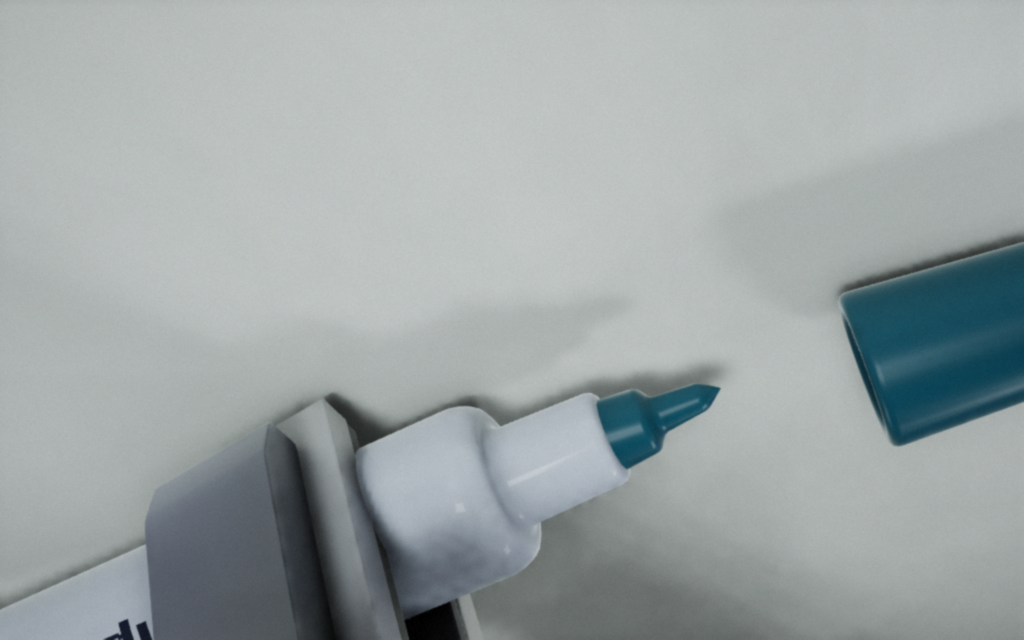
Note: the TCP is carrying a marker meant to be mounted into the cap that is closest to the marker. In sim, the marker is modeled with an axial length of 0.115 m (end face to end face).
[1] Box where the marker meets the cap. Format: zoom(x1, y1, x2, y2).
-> zoom(370, 10, 1000, 640)
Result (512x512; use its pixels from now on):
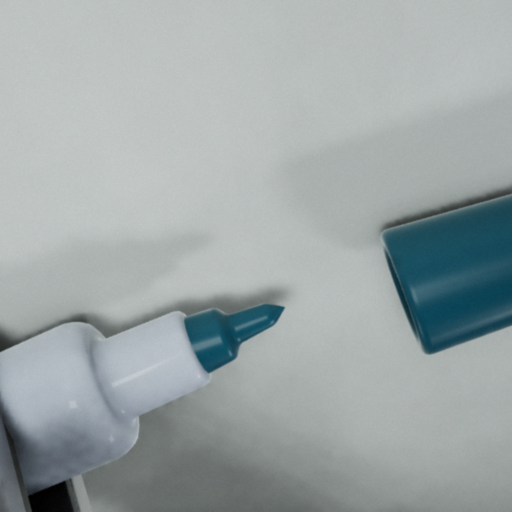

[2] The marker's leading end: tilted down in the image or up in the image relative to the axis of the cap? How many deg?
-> 5.2° up

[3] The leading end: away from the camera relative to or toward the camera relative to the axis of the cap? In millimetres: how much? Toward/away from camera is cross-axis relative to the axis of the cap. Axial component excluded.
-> Unclear from this view: somewhere between 4.0 mm toward and 6.0 mm away. A closer look or another angle would help.

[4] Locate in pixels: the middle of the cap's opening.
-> (400, 293)

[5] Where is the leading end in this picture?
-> (285, 307)

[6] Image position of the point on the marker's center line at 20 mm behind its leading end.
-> (140, 369)

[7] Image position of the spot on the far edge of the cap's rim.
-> (398, 294)

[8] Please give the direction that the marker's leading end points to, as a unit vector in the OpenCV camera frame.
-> [0.89, -0.41, -0.21]

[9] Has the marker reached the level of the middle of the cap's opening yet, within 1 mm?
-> No

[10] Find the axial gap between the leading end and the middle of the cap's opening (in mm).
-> 13.6

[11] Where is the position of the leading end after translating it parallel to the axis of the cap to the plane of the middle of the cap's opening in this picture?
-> (393, 271)
